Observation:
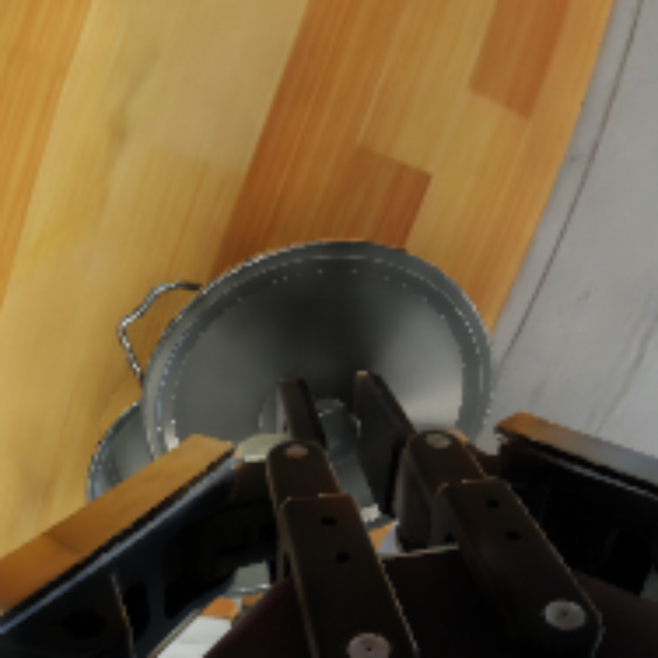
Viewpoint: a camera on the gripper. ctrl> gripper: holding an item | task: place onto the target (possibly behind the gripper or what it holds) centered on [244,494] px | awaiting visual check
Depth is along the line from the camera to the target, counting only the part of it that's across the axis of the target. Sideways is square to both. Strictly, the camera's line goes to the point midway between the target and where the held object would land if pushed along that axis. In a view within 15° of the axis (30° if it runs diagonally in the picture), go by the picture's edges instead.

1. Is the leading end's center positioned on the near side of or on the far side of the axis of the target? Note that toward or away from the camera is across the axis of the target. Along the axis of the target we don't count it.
Near side
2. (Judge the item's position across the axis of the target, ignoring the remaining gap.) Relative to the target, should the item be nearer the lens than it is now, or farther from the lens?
Farther
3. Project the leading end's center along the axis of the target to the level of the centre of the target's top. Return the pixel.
(310, 386)
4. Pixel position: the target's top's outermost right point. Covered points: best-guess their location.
(388, 432)
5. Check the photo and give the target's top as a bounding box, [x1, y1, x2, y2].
[85, 355, 390, 599]
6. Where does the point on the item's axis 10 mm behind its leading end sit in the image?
(329, 429)
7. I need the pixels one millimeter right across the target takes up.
3.2
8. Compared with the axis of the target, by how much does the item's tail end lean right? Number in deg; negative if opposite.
-7.6
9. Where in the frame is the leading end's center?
(323, 408)
